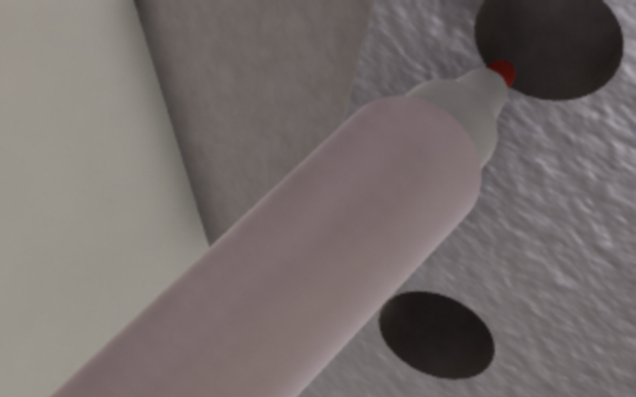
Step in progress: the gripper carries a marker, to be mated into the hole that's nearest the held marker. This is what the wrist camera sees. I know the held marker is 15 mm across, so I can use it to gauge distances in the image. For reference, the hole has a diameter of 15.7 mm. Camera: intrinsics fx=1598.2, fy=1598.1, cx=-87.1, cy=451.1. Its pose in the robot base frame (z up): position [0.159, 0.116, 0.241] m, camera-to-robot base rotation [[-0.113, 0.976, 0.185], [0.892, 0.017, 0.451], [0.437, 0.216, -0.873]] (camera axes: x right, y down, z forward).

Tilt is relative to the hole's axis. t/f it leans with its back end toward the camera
true
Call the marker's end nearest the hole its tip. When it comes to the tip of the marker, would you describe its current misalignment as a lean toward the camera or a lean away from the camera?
Away
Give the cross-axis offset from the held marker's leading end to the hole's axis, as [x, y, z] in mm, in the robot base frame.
[-1.0, 0.5, 3.2]
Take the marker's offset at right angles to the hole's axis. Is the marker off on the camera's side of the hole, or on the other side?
the other side
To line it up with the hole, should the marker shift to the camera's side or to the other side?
the camera's side
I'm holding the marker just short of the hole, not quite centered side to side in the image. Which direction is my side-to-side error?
Leftward.
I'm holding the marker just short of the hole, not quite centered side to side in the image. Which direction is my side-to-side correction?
Rightward.
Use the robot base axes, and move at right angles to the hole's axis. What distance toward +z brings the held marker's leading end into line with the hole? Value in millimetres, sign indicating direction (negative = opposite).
+3
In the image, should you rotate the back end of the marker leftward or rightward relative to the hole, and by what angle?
Rightward, 8°
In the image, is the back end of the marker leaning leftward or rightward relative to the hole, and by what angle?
Leftward, 8°
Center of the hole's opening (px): (547, 40)
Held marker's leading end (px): (508, 66)
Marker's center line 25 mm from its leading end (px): (402, 171)
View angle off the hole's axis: 39°
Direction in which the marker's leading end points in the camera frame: [0.63, -0.55, 0.55]
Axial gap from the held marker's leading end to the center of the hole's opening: 3 mm
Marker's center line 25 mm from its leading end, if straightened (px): (419, 212)
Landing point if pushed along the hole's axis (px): (518, 49)
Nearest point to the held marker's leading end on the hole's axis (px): (537, 56)
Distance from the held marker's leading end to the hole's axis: 3 mm
